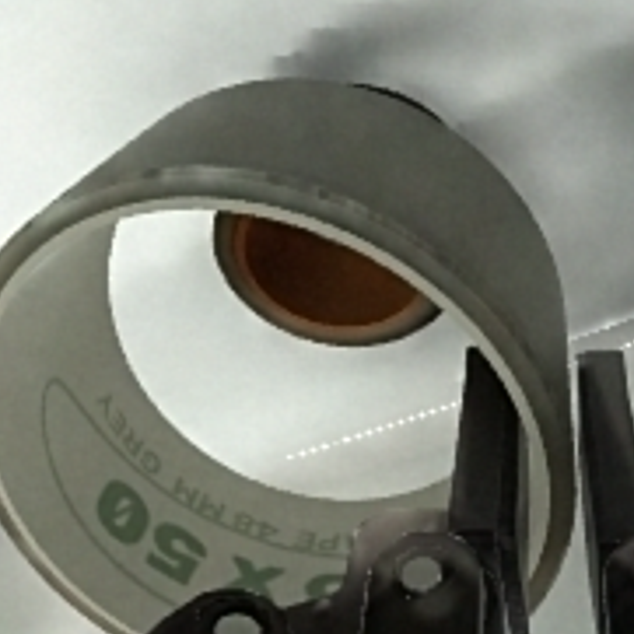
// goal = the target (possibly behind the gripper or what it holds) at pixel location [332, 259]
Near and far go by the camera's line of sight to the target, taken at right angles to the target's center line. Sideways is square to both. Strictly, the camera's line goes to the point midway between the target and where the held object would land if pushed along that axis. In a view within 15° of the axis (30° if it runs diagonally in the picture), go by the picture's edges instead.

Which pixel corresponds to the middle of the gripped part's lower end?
[315, 322]
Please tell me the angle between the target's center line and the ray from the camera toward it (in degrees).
43°
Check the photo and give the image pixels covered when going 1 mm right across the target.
5.4
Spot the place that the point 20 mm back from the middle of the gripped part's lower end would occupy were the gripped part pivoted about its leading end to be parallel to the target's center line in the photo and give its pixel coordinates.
[290, 409]
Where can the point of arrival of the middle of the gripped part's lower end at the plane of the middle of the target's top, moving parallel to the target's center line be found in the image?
[332, 261]
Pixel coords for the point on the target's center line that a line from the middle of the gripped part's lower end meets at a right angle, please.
[314, 319]
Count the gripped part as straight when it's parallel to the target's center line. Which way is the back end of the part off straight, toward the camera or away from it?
Toward the camera, by 17°.
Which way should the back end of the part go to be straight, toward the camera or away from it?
Away from the camera, by 17°.
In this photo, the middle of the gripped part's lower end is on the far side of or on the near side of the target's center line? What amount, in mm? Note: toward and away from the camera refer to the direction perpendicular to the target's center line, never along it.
Far side, 0.5 mm
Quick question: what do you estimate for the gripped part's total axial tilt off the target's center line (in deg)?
18°
